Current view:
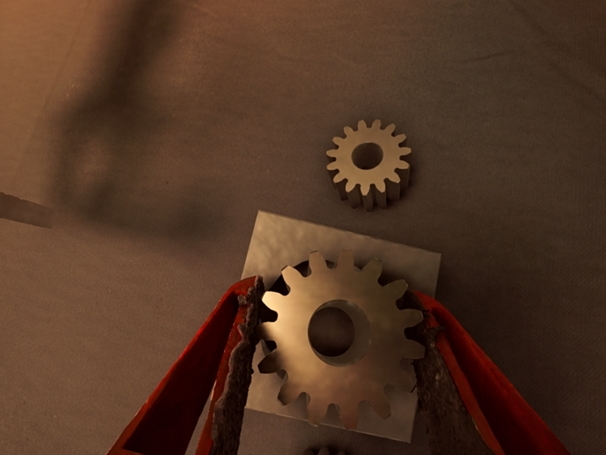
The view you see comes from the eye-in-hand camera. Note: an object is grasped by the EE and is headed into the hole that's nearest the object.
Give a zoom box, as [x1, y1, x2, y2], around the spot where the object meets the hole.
[210, 205, 460, 455]
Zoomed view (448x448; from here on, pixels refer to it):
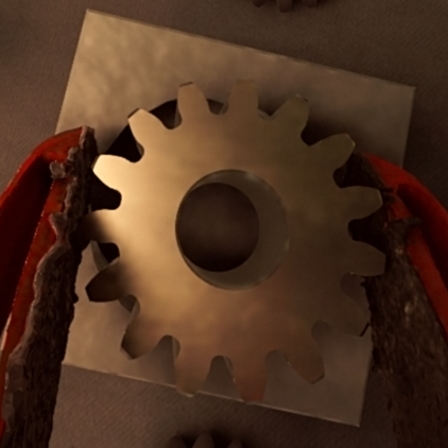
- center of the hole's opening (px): [205, 214]
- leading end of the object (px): [216, 226]
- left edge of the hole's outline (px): [86, 215]
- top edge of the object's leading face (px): [213, 107]
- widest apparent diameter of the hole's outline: 243 px
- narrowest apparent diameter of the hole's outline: 232 px
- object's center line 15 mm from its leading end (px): [225, 227]
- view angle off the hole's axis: 12 degrees
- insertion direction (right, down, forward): [-0.08, 0.13, 0.99]
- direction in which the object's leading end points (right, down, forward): [-0.01, 0.30, 0.96]
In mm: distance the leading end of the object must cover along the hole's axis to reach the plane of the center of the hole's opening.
Can't tell exactly from nearly end-on: about 0 to 10 mm. A look from the side would settle it.
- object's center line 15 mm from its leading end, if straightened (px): [232, 244]
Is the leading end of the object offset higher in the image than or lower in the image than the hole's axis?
lower
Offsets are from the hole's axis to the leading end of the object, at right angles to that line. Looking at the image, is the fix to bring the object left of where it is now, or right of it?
The fix is to bring it left.
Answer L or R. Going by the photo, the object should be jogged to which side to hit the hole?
L
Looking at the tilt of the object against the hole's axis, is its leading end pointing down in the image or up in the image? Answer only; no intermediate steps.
down
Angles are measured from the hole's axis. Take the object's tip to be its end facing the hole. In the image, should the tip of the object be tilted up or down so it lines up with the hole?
up
